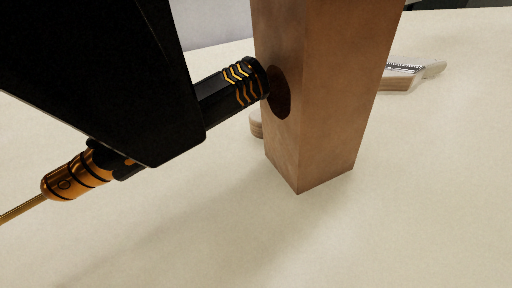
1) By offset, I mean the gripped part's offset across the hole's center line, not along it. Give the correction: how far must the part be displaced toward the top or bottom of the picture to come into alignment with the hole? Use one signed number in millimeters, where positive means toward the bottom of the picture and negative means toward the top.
+8.8 mm

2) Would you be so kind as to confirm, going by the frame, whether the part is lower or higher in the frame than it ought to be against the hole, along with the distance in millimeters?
Higher, 8.8 mm

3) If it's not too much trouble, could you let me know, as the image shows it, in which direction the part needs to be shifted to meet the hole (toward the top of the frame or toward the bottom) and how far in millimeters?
Toward the bottom of the frame, 8.8 mm

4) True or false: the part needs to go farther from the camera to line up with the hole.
False

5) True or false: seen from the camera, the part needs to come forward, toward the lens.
True

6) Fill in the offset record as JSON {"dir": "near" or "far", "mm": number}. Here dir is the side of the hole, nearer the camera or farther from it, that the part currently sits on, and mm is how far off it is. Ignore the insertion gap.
{"dir": "far", "mm": 4.6}

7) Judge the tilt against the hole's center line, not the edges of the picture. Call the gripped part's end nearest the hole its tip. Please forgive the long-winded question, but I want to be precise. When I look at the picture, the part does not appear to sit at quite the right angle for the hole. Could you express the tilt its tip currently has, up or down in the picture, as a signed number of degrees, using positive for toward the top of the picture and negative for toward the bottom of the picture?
+13°
